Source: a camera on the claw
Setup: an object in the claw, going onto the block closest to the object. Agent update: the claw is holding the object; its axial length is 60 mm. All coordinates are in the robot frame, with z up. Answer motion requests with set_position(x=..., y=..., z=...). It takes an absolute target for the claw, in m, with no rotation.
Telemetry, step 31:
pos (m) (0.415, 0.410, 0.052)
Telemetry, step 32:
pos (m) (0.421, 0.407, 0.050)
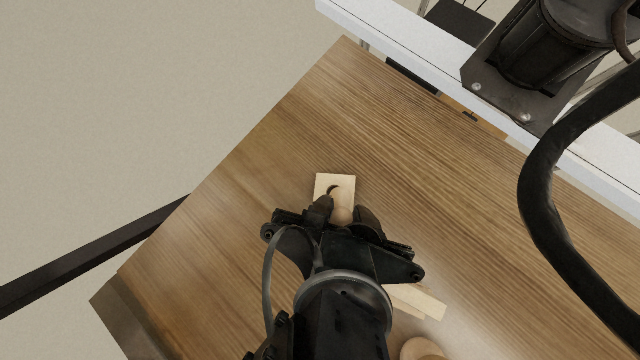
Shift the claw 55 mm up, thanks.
set_position(x=0.421, y=0.407, z=0.105)
